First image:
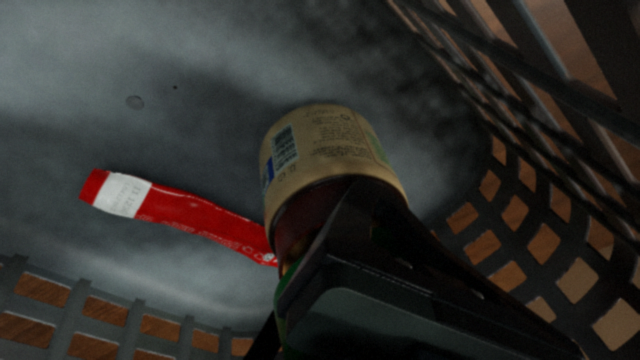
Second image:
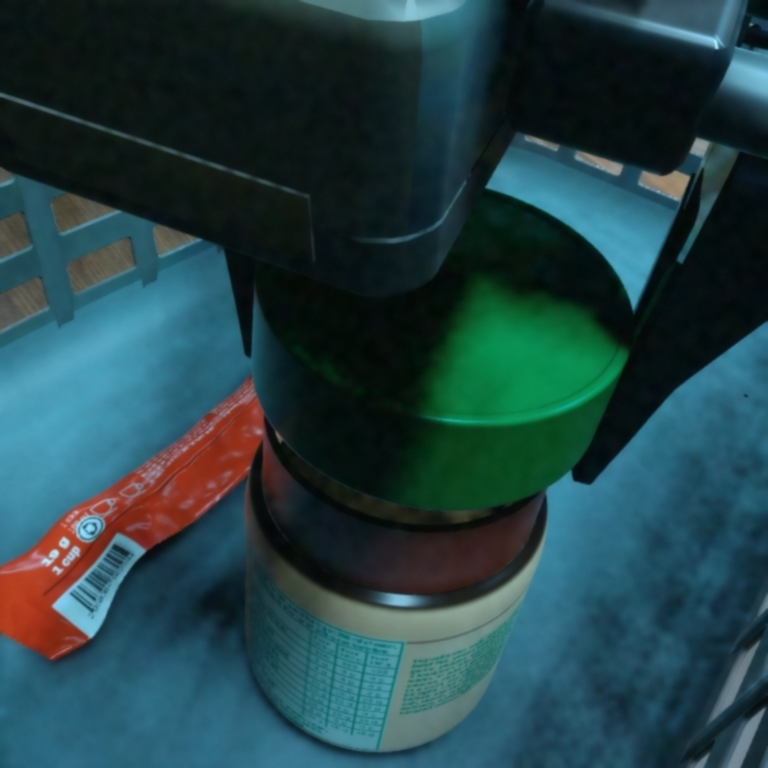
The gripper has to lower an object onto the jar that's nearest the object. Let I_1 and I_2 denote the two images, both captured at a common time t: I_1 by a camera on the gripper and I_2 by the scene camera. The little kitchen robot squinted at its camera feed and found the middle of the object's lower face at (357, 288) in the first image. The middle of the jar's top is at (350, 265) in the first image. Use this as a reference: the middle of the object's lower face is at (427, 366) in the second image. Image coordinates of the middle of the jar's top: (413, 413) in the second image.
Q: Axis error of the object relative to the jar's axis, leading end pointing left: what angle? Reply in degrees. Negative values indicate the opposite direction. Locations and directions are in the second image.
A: +1
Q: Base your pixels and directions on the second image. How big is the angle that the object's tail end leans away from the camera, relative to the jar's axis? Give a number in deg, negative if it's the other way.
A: -4
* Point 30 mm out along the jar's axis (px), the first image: (369, 331)
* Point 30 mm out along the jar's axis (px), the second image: (436, 289)
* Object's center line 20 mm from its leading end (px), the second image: (446, 284)
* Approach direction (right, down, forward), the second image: [-0.11, 0.74, 0.66]
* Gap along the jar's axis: 12.3 mm
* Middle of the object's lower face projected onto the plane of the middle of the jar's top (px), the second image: (418, 413)
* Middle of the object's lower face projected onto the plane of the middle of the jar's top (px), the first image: (350, 264)
